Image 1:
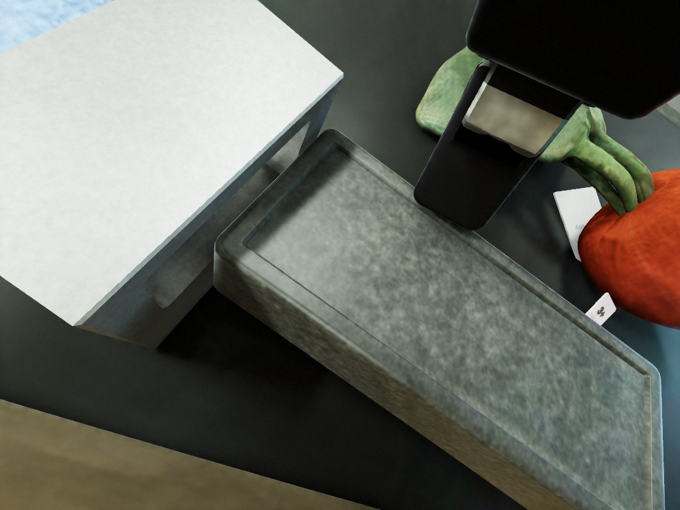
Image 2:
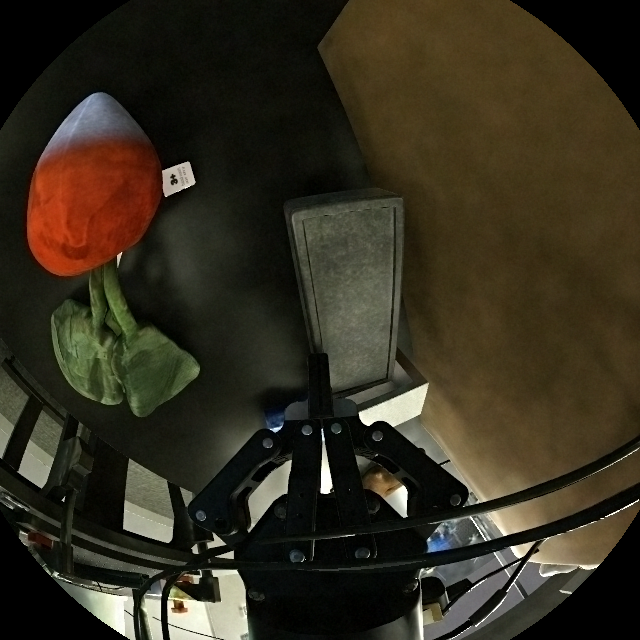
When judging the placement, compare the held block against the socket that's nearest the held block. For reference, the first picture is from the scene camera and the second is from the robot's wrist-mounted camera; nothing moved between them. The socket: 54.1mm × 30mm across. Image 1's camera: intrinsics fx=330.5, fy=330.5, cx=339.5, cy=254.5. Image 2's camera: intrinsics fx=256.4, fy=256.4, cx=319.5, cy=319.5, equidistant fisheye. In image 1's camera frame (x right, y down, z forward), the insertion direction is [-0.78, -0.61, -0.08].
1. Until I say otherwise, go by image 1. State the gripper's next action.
Tilt the held block's rear end 2 degrees down in the image and 2 degrees away from the camera, pivoting on its leading end. Roll it 5 degrees counterclockwise, as seen from its rear end. Shift the held block 8 mm down in the image and 12 mm toward the camera. Then guide it straight in.
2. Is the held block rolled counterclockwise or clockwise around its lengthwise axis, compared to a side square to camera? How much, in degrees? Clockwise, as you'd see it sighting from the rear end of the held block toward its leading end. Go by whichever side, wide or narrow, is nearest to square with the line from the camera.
32 degrees clockwise
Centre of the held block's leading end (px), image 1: (270, 203)
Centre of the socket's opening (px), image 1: (236, 216)
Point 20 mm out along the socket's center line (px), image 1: (299, 264)
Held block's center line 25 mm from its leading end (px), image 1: (339, 253)
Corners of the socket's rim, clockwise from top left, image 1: (140, 285), (311, 118), (288, 179), (164, 310)
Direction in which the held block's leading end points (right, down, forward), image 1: [-0.81, -0.58, -0.04]
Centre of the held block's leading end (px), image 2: (353, 377)
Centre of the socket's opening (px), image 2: (372, 380)
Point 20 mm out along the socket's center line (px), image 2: (373, 361)
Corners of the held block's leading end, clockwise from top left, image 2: (316, 372), (378, 356), (392, 381), (324, 401)
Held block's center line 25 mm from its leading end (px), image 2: (352, 354)
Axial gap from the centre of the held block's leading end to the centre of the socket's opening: 2 mm
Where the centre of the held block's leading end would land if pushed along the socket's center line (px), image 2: (353, 379)
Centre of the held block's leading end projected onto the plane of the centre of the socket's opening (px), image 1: (263, 198)
